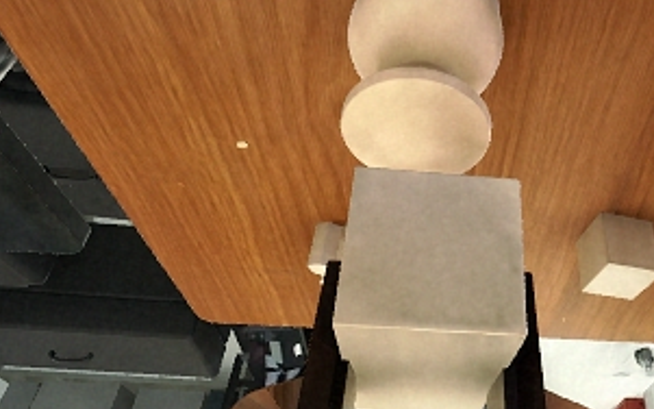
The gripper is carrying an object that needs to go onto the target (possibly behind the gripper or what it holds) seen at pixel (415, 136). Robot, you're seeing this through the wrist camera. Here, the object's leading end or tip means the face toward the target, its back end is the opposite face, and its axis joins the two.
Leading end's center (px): [429, 248]
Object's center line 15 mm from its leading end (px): [425, 313]
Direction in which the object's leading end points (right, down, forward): [0.02, -0.84, 0.55]
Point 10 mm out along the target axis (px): [412, 164]
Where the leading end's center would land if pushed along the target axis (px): [439, 122]
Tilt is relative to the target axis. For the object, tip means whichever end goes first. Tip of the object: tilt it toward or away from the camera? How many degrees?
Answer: Away, 5°
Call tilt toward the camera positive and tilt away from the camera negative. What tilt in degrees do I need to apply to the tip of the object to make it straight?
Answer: -5°
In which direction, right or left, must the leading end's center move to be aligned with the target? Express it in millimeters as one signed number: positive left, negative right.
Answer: +5.8
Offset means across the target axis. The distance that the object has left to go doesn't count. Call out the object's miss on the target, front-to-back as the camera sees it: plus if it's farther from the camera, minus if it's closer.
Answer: -6.2 mm
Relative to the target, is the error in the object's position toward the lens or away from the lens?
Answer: Toward the lens
